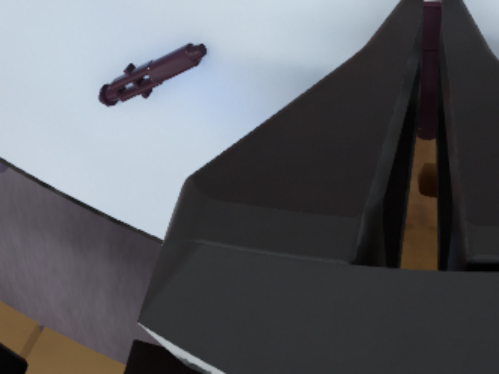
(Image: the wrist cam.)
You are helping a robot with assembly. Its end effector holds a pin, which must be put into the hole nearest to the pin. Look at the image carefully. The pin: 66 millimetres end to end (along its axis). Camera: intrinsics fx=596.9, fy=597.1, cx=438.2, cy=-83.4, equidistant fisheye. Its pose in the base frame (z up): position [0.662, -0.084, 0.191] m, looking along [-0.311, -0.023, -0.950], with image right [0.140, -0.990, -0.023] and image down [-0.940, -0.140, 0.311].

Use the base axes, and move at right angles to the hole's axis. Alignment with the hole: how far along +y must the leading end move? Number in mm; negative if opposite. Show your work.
Move right ≈ 4.7 mm, along [0.00, -1.00, 0.09]
Move to the far side ≈ 0.5 mm, along [0.00, -0.09, -1.00]
y: 4.7 × -1.0 + 0.5 × -0.09 = -4.7 mm
Answer: -4.7
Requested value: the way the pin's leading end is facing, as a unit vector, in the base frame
[-1.00, -0.10, -0.02]
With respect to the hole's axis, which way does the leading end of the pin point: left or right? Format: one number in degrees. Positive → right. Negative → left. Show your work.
Leading end at (427, 133)
30 mm back along its center line: (432, 24)
If it were straight, that would be at (446, 25)
The difference has a component of 13.7 px left
At about 4.73 px/mm, that's 13.7 / 4.73 = 2.9 mm
Its rear end leans asin(2.9 / 30) = 6° that way, so its leading end points right
Answer: +6
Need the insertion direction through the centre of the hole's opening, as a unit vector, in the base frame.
[-1.00, 0.00, 0.00]
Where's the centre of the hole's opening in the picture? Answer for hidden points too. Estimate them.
(438, 180)
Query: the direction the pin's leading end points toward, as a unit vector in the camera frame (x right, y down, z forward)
[-0.04, 0.94, 0.33]
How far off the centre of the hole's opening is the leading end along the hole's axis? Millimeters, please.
14.9 mm
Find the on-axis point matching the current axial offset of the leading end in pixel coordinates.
(447, 136)
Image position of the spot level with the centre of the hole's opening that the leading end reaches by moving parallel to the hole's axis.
(419, 178)
